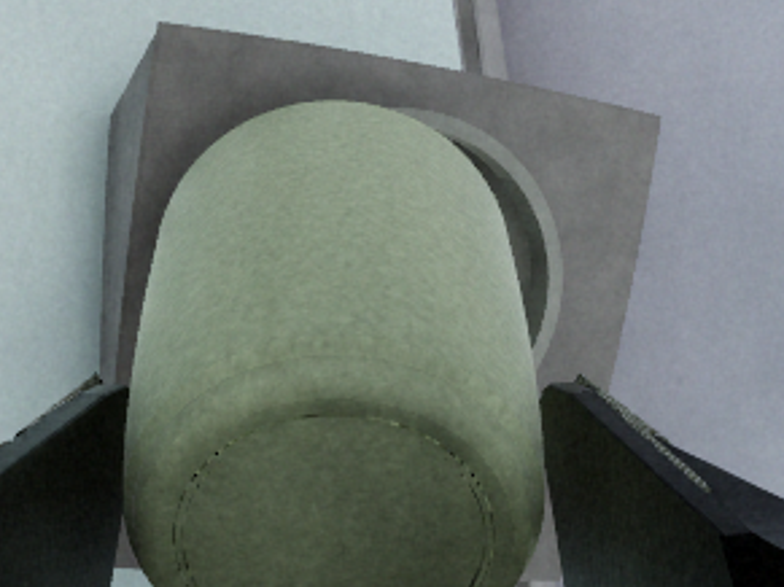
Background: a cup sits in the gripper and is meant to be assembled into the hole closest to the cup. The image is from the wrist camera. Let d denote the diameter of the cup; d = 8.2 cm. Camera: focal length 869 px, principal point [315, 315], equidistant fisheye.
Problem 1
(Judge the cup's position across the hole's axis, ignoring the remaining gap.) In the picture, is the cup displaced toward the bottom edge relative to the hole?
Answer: No
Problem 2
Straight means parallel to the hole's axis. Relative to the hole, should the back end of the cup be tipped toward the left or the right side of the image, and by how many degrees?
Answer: Toward the right side, 12 degrees
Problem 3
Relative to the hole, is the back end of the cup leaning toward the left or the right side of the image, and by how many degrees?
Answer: Toward the left side, 12 degrees
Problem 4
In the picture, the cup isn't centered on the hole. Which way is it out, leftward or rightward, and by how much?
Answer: Leftward, 19.1 mm
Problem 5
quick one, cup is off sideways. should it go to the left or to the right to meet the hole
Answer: to the right
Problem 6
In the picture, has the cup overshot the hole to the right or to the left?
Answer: It has overshot to the left.
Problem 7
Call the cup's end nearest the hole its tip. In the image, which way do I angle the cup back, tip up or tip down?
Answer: Tip down
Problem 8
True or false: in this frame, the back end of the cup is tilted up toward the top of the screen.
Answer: False
